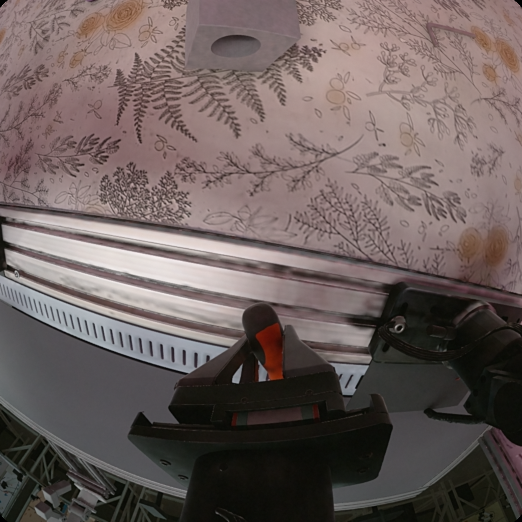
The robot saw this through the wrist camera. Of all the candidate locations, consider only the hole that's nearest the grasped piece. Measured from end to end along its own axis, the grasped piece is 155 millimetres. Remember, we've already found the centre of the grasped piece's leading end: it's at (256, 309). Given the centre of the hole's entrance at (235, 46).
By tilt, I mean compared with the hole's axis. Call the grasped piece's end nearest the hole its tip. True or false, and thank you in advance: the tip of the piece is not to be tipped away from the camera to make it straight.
False

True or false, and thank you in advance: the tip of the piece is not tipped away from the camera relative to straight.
True

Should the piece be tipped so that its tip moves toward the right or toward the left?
Its tip should move toward the right.

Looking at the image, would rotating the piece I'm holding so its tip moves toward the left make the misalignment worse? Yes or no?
Yes
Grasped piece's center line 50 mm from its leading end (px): (275, 362)
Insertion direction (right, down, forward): [-0.06, -0.95, -0.31]
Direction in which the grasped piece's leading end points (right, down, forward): [-0.26, -0.86, -0.44]
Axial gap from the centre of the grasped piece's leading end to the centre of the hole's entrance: 148.6 mm
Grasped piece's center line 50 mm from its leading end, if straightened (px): (260, 371)
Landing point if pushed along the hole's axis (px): (239, 47)
